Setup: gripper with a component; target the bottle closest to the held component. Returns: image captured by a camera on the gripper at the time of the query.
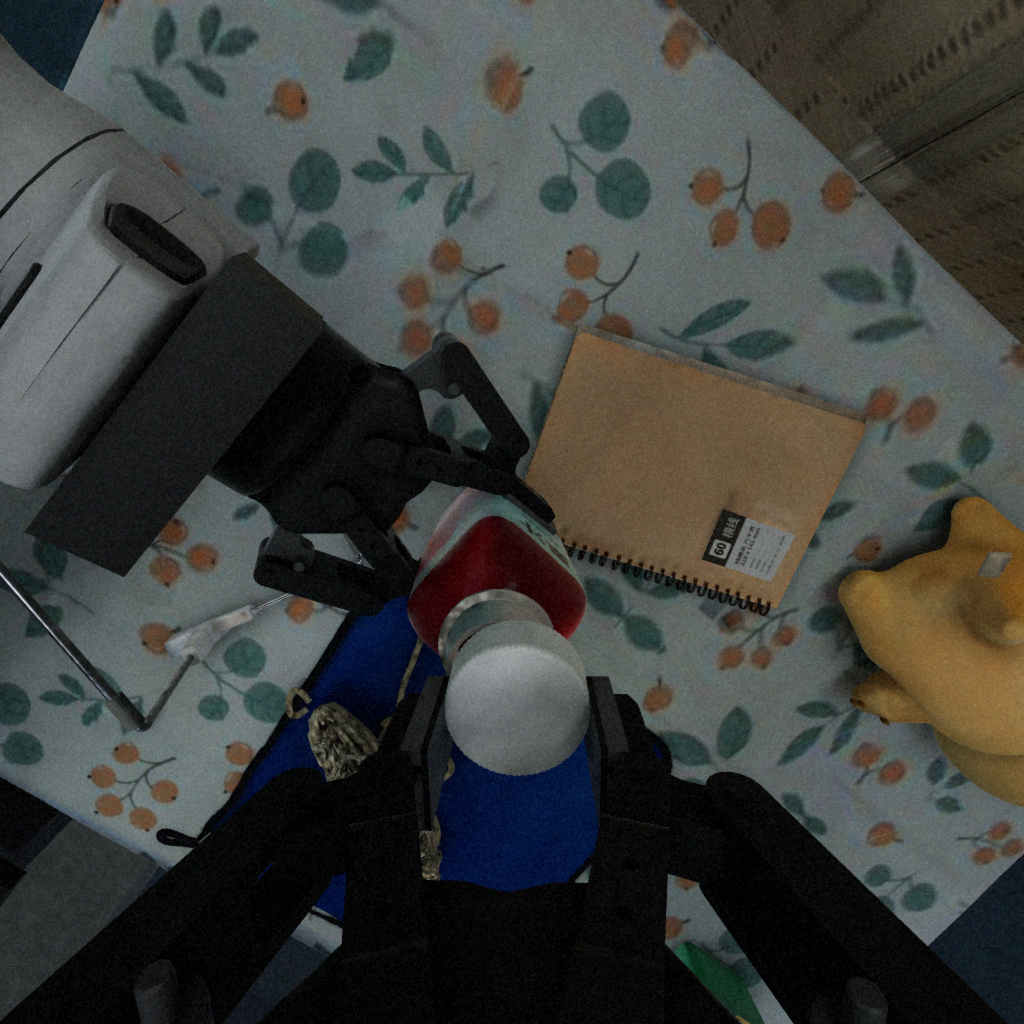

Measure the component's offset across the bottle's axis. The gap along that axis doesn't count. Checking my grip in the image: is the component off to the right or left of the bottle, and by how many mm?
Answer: Right, 6.1 mm
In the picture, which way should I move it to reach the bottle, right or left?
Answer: left
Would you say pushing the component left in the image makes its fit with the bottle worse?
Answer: No
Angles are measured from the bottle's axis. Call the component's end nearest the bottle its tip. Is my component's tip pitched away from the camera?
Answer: Yes.
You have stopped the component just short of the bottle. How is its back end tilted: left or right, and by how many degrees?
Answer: Left, 3°
